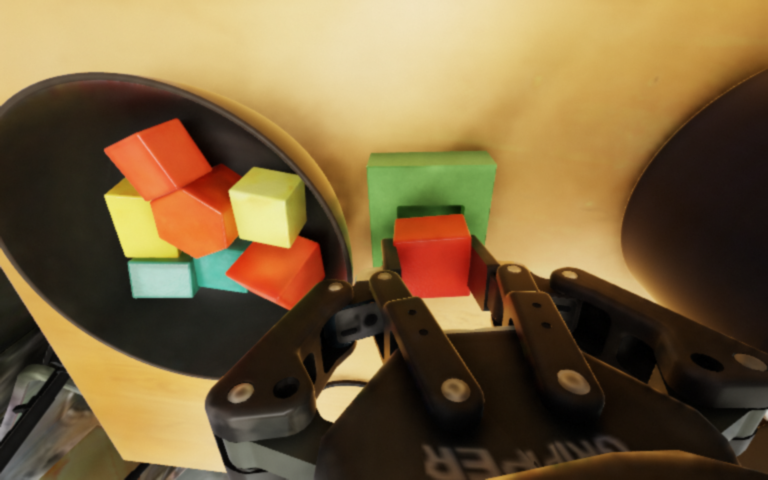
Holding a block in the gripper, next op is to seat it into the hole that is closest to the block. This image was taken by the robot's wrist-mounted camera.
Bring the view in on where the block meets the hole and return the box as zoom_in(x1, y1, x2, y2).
zoom_in(380, 150, 510, 280)
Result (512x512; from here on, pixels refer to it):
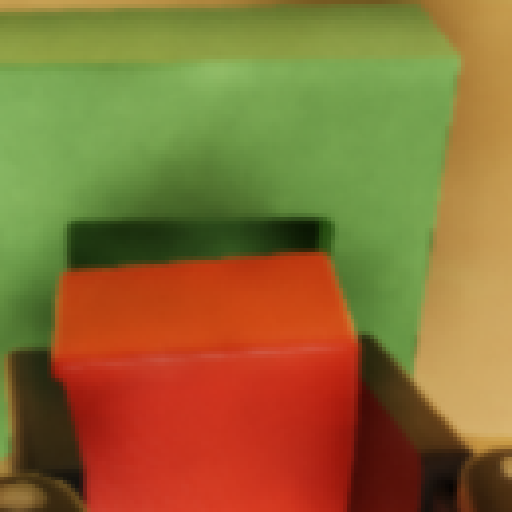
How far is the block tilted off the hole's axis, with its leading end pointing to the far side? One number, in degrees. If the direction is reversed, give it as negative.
2
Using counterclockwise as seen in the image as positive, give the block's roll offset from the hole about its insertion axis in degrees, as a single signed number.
5
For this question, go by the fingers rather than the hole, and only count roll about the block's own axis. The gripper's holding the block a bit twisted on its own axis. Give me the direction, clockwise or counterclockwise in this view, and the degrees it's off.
Counterclockwise, 6°
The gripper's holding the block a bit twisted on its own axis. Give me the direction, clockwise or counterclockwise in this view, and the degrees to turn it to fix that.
Clockwise, 6°
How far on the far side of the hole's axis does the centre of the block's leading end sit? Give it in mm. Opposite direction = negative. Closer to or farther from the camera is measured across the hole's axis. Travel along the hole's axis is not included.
1.5
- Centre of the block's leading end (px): [197, 371]
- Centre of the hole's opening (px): [194, 331]
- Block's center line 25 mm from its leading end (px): [209, 474]
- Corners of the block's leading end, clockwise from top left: [57, 268], [329, 247], [328, 467], [81, 481]
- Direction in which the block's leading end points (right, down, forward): [0.07, -0.49, 0.87]
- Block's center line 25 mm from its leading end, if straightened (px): [210, 478]
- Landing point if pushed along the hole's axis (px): [194, 340]
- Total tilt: 2°
